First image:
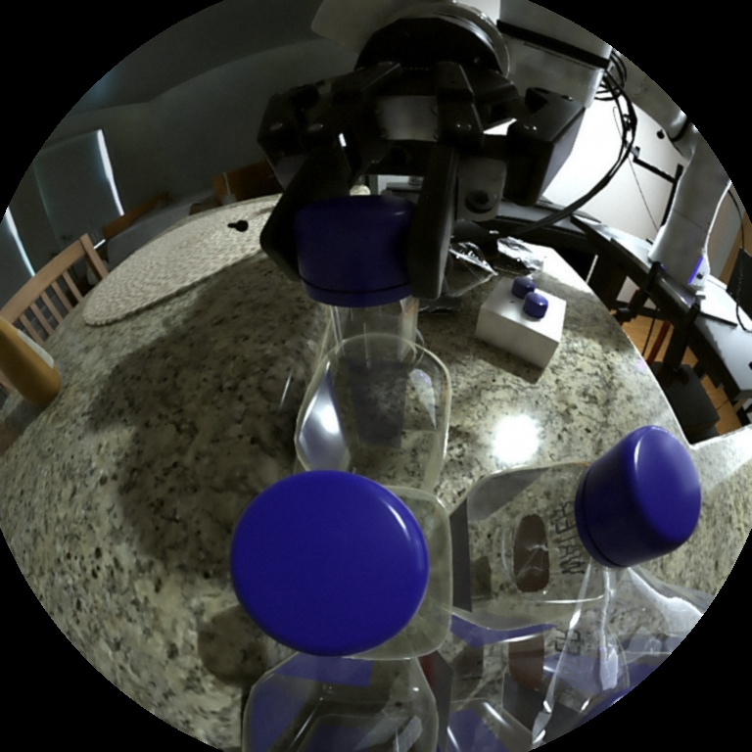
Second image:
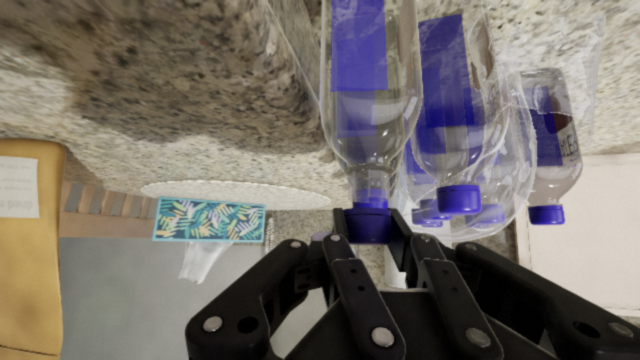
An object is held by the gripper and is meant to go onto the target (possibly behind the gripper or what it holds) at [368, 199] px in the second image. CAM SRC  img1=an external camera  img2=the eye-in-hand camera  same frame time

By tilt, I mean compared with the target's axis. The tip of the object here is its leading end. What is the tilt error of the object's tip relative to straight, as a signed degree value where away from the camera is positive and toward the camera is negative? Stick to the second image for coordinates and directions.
+3°
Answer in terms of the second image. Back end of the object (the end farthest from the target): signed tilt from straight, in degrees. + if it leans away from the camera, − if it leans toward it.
-3°
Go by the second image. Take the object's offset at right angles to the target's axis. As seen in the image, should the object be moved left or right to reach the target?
Right
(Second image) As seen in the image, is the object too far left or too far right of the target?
Too far left
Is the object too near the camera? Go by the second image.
No
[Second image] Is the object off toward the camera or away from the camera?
away from the camera
